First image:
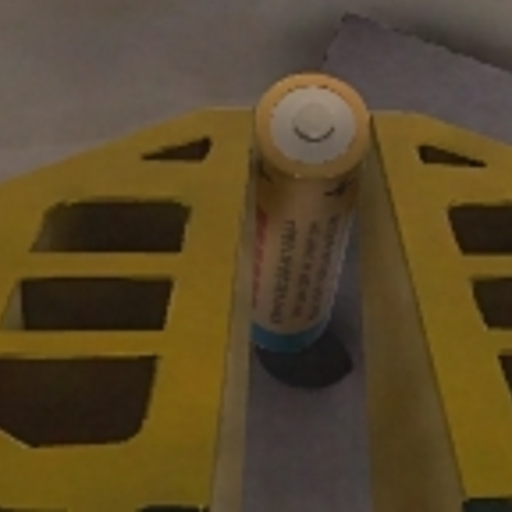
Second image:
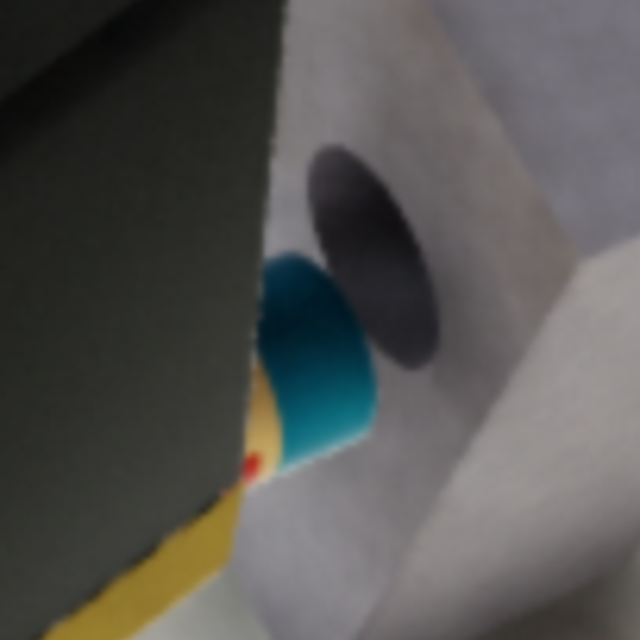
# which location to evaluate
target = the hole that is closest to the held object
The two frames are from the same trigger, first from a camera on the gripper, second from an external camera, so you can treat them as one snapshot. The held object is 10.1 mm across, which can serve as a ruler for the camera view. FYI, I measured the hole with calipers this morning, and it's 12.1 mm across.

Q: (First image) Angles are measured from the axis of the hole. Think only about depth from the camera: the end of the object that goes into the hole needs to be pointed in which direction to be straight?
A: Toward the camera

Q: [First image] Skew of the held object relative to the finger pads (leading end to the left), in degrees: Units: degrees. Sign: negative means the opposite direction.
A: 2

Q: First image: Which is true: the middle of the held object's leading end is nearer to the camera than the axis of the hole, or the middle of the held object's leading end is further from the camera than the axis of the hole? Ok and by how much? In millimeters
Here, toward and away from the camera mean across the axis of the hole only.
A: 0 mm
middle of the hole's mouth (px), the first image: (308, 332)
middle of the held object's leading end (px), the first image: (282, 306)
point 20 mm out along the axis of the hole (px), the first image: (323, 248)
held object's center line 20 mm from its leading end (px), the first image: (295, 229)
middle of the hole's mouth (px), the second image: (372, 257)
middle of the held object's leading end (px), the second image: (334, 341)
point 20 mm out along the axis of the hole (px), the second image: (24, 414)
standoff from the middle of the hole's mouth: 4 mm
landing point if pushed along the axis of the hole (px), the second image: (404, 308)
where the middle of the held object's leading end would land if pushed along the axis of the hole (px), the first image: (280, 323)

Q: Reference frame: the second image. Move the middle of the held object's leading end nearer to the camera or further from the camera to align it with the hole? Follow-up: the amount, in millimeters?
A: further, 1 mm
